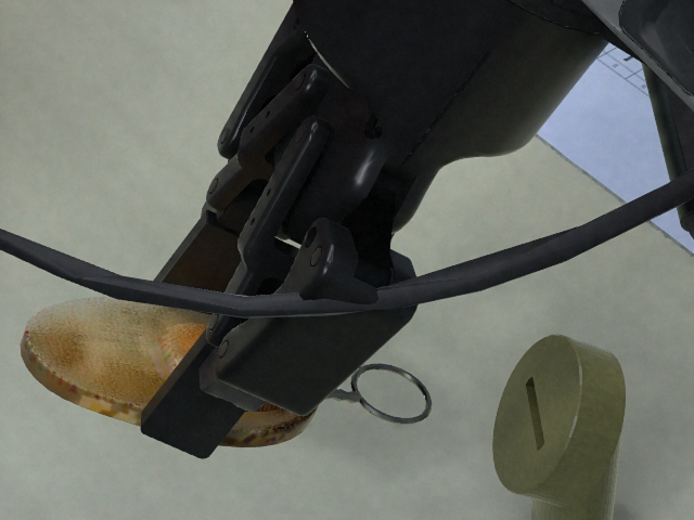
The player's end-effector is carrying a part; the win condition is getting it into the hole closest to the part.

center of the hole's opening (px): (535, 413)
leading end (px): (431, 400)
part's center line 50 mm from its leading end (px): (274, 373)
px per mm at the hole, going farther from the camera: 1.5
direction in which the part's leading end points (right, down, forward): [0.94, 0.18, 0.30]
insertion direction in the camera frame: [0.88, 0.29, 0.38]
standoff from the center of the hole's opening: 32.9 mm
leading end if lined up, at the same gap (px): (442, 384)
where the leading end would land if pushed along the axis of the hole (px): (524, 428)
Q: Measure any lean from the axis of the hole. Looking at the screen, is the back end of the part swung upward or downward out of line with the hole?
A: downward
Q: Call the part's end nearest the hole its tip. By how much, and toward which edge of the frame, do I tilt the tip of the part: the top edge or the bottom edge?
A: 7° toward the bottom edge
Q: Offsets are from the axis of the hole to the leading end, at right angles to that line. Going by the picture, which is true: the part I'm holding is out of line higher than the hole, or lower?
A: lower
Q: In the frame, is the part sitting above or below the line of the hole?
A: Below
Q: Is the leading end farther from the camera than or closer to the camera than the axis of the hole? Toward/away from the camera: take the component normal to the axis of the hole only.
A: farther
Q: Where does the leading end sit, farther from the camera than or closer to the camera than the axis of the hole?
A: farther
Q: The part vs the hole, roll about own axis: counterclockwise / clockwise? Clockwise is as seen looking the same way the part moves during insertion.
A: counterclockwise
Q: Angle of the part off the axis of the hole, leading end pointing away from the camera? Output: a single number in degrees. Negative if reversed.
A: -5
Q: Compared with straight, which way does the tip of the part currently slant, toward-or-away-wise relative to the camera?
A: Toward the camera
